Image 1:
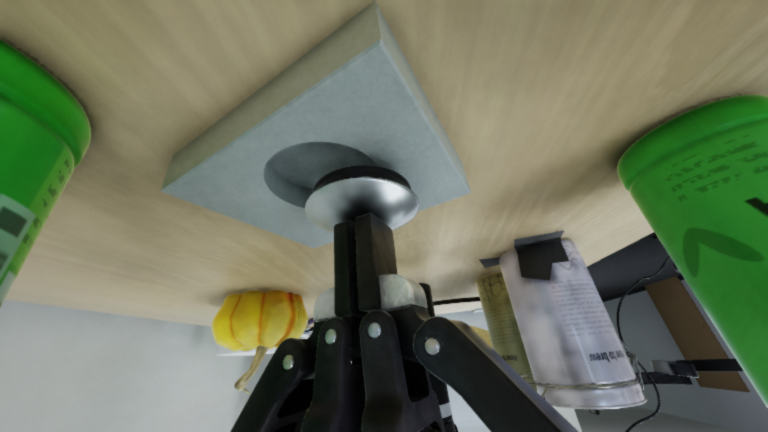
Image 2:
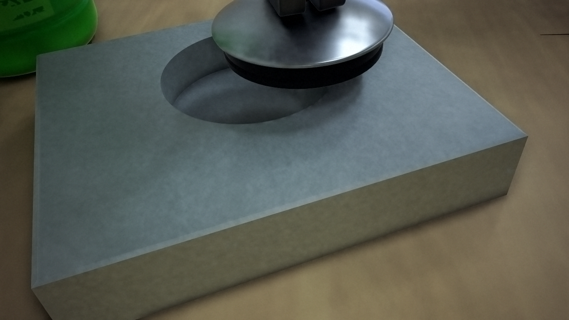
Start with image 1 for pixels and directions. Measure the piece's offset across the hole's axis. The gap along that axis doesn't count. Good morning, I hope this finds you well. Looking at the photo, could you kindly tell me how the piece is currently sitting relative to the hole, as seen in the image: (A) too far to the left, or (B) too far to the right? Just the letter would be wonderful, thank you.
B
